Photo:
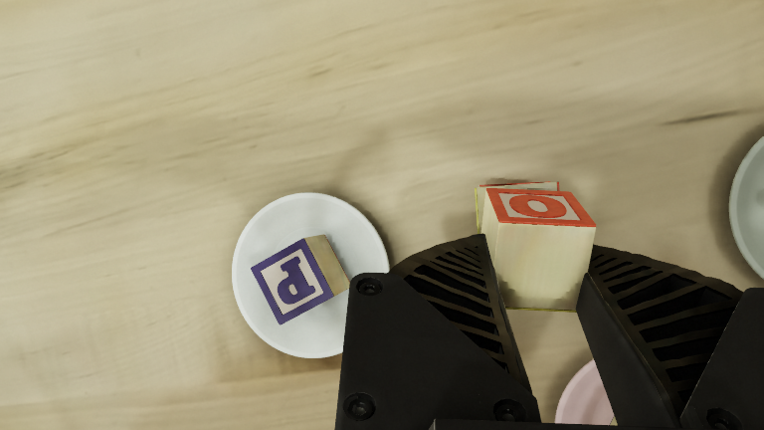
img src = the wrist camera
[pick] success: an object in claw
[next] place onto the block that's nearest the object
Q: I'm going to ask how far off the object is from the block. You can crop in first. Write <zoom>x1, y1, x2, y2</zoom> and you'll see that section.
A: <zoom>410, 150, 590, 330</zoom>
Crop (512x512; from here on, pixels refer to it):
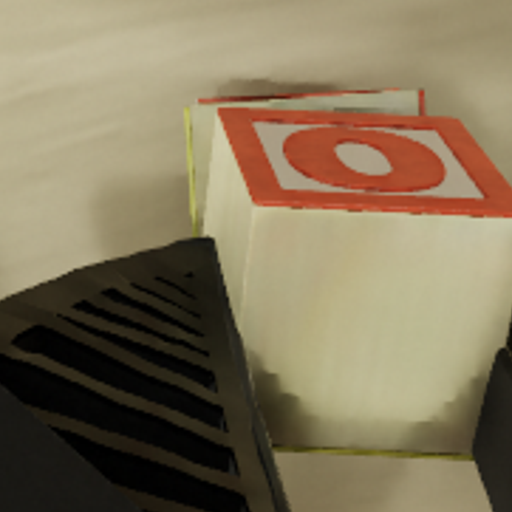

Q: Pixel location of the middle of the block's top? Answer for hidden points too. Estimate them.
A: (310, 209)

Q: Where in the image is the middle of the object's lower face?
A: (320, 226)

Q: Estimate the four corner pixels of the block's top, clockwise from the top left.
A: (186, 107), (423, 89), (438, 315), (201, 326)

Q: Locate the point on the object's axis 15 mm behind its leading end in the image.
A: (346, 278)

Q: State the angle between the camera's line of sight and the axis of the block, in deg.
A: 2

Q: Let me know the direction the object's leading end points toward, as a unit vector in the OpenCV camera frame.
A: [0.03, -0.38, 0.92]

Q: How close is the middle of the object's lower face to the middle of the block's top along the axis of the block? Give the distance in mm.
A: Hard to tell from nearly end-on: probably 0 to 22 mm. A look from the side would settle it.

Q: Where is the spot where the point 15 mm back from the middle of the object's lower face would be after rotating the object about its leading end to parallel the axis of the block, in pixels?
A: (323, 232)

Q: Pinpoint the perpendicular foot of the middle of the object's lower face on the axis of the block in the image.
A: (311, 212)

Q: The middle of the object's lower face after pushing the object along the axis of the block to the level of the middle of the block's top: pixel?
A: (319, 222)

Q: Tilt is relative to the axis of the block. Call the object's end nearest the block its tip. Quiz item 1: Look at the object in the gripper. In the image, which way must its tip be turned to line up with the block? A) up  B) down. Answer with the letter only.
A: B

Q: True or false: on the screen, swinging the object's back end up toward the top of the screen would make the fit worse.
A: False

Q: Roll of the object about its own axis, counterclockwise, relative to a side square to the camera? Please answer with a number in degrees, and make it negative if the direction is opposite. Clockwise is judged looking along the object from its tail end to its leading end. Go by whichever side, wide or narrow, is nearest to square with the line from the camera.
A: -30

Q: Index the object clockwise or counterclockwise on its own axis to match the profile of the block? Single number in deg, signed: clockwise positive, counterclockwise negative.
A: -9

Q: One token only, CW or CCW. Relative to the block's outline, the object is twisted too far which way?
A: CW

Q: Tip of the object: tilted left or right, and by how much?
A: Left by 10°

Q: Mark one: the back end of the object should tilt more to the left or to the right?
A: left

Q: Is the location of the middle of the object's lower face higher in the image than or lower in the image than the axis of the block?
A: Lower

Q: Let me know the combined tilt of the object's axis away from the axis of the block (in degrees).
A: 23
